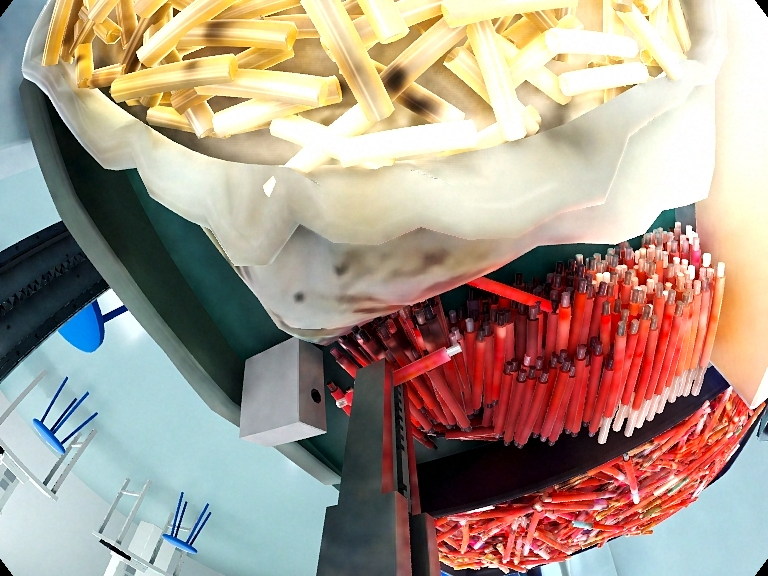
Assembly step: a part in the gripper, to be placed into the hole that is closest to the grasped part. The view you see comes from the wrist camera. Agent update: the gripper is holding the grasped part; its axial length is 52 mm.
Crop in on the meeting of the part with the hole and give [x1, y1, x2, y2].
[280, 350, 380, 450]
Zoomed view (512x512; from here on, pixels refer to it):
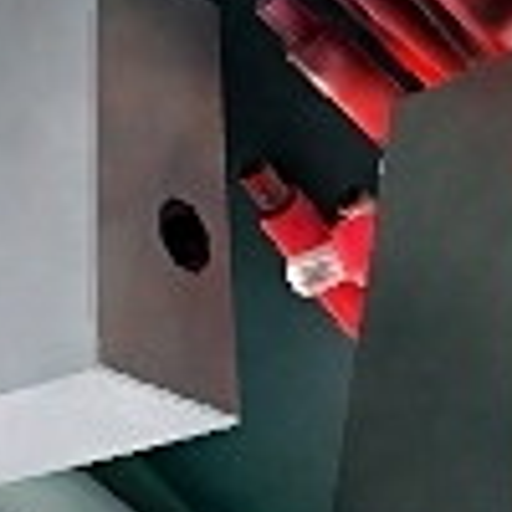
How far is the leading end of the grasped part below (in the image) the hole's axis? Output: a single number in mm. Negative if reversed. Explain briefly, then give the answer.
Leading end at (294, 279), hole at (184, 235)
Gap along the axis ≈ 11.3 mm
Pushed straight in, it lands at (179, 317)
Its miss has a component of 75.6 px toward the bottom of the picture
Scale that way ≈ 12.37 px/mm
Offset = 75.6 / 12.37 = 6.1 mm
Answer: 6.1
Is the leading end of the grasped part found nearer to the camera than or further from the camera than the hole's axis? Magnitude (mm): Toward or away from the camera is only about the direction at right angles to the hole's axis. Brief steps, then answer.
Leading end at (294, 279), hole at (184, 235)
Gap along the axis ≈ 11.3 mm
Pushed straight in, it lands at (179, 317)
Its miss has a component of 33.3 px nearer to the camera
Scale that way ≈ 7.03 px/mm
Offset = 33.3 / 7.03 = 4.7 mm
Answer: 4.7 mm nearer
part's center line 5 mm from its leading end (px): (348, 256)
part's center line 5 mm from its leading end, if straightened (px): (348, 261)
